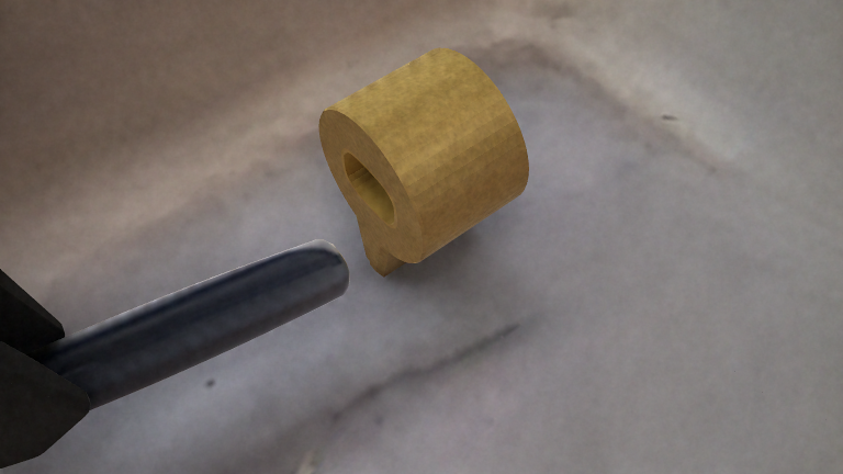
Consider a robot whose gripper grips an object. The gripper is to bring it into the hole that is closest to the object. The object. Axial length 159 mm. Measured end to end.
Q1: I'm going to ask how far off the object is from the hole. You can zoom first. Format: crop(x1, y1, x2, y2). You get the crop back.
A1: crop(90, 40, 510, 460)
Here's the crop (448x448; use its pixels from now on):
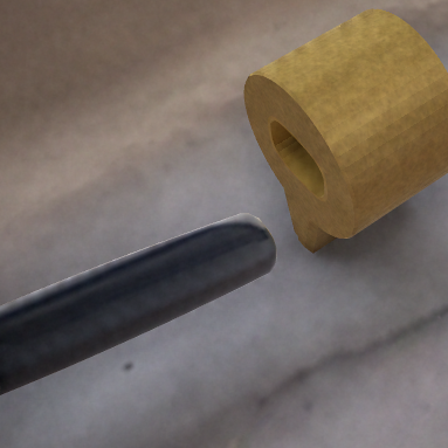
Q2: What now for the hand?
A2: Tilt the object's tail end 9° down in the image, pivoting on its leading end. Shift the object 9.8 mm up in the image and 3.5 mm away from the camera. Then slide it straight in.
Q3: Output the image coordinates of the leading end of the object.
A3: (270, 236)
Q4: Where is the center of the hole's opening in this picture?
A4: (297, 159)
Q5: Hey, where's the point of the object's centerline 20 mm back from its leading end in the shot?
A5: (170, 279)
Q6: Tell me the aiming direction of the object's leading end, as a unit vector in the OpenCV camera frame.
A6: [0.86, -0.37, 0.35]
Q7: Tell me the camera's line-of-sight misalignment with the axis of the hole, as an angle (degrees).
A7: 71
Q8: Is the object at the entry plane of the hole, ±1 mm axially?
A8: No
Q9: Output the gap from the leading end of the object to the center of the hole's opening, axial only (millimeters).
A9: 13.8
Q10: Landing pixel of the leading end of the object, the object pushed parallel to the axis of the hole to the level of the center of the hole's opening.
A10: (329, 199)
